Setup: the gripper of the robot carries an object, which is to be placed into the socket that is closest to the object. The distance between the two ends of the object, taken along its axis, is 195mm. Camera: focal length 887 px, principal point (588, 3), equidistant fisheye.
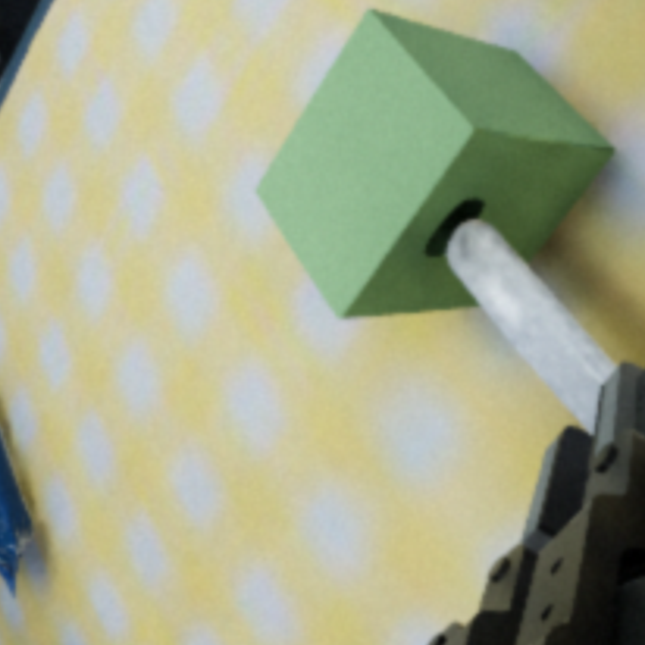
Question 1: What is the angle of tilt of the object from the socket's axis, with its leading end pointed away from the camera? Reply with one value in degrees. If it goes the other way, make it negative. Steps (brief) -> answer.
Leading end at (458, 229)
30 mm back along its center line: (530, 320)
If it were straight, that would be at (535, 320)
The difference has a component of 2.7 px toward the camera
At about 1.53 px/mm, that's 2.7 / 1.53 = 1.8 mm
Its tail end leans asin(1.8 / 30) = 3° that way, so its leading end points away from the camera
Final answer: 3

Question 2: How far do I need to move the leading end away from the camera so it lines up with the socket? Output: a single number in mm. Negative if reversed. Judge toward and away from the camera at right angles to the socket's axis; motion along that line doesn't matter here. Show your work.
Leading end at (458, 229), socket at (454, 228)
Gap along the axis ≈ 1.0 mm
Pushed straight in, it lands at (456, 226)
Its miss has a component of 0.0 px away from the camera
Scale that way ≈ 1.95 px/mm
Offset = 0.0 / 1.95 = 0.0 mm
Final answer: 0.0

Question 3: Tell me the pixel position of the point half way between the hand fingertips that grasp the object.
(625, 445)

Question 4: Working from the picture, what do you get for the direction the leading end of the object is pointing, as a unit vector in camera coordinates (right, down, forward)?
[-0.60, -0.54, 0.59]

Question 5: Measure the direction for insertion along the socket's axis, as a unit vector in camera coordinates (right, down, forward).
[-0.64, -0.56, 0.53]
